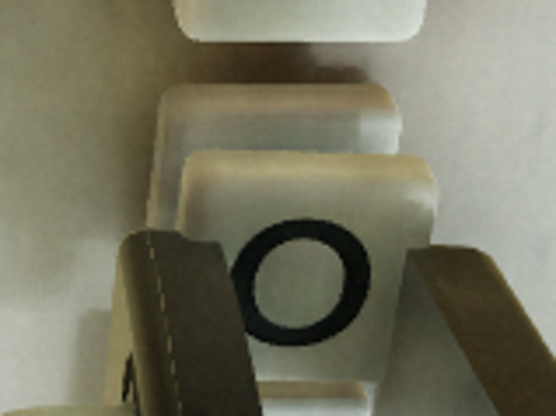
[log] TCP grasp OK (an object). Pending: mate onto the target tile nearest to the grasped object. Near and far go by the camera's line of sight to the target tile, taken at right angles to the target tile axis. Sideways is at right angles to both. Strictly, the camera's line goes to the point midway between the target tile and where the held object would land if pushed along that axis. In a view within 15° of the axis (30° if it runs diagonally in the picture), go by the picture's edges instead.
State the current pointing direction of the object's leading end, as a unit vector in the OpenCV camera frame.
[0.00, -0.47, 0.88]

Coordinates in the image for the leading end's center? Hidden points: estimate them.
[292, 255]

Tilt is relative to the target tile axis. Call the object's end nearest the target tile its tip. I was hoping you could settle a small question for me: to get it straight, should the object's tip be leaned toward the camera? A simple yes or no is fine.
Yes

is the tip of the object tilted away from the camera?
yes

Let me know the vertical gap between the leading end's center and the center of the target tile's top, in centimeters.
0.62 cm

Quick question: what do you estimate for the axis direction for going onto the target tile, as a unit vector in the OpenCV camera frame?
[-0.04, -0.51, 0.86]

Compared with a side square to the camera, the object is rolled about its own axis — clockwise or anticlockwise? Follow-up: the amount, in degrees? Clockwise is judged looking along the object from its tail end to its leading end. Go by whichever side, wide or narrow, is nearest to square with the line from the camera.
Clockwise, 22°

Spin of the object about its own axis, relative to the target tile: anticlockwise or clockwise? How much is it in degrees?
0°

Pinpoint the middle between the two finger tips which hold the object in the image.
[286, 346]

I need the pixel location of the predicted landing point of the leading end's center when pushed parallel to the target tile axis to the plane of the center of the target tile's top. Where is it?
[275, 211]
